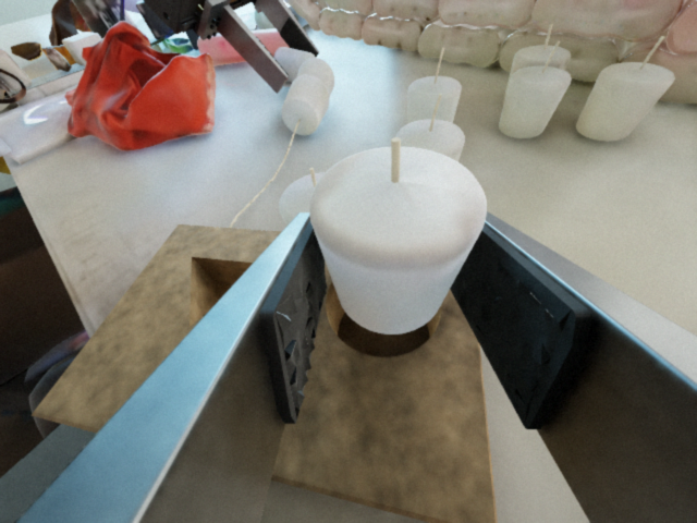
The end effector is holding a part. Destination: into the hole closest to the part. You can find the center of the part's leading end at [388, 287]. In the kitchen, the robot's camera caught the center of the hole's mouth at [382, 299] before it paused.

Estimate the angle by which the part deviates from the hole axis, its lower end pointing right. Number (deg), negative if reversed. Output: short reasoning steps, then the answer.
Lower end at [388, 287]
50 mm back along its center line: [397, 142]
If it were straight, that would be at [392, 144]
The difference has a component of 5.6 px right
At about 5.56 px/mm, that's 5.6 / 5.56 = 1.0 mm
Its tail end leans asin(1.0 / 50) = 1° that way, so its lower end points left
So: -1
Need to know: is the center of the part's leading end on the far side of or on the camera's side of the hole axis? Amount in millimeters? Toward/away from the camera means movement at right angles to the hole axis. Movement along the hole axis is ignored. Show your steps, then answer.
Lower end at [388, 287], hole at [382, 299]
Gap along the axis ≈ 2.7 mm
Pushed straight in, it lands at [388, 292]
Its miss has a component of 7.3 px away from the camera
Scale that way ≈ 2.61 px/mm
Offset = 7.3 / 2.61 = 2.8 mm
So: 2.8 mm to the far side
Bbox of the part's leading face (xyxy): [338, 249, 440, 336]
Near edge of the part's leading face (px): [388, 336]
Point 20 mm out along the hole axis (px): [381, 263]
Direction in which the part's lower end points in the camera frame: [0.08, 0.61, 0.79]
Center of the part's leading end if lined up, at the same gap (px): [382, 295]
